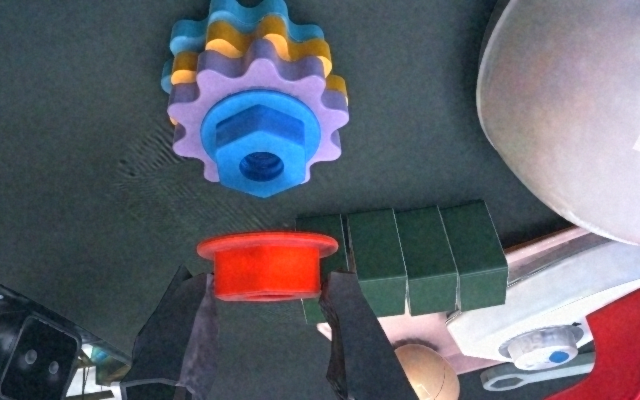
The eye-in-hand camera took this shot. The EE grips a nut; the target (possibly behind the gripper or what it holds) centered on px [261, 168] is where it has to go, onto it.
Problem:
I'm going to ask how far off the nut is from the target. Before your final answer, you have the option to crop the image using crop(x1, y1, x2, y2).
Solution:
crop(80, 40, 370, 330)
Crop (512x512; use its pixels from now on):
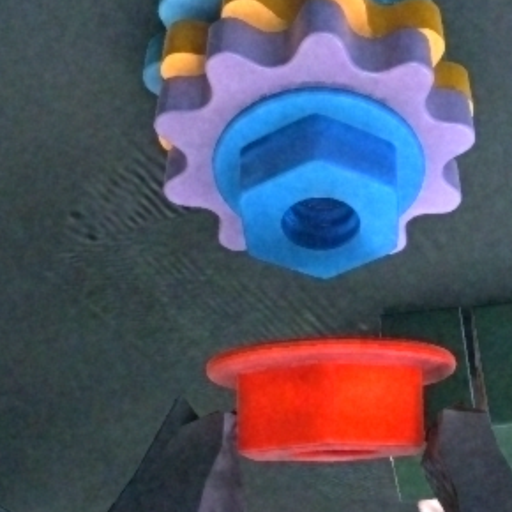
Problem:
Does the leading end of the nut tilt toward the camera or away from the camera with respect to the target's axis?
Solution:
toward
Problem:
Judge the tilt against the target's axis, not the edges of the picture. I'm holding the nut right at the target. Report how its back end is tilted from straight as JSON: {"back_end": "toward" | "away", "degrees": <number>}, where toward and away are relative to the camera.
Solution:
{"back_end": "away", "degrees": 24}
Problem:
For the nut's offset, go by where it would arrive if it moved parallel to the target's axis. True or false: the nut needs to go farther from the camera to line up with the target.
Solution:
False
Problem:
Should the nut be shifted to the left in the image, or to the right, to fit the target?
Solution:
It should be shifted to the left.
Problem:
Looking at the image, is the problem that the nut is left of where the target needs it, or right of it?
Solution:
It's right of it.
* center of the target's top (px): (320, 226)
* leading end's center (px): (332, 360)
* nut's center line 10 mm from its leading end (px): (333, 431)
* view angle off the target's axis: 47°
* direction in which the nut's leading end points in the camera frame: [-0.04, -0.96, 0.26]
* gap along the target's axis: 23.9 mm
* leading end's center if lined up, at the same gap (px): (322, 352)
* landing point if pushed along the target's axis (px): (329, 234)
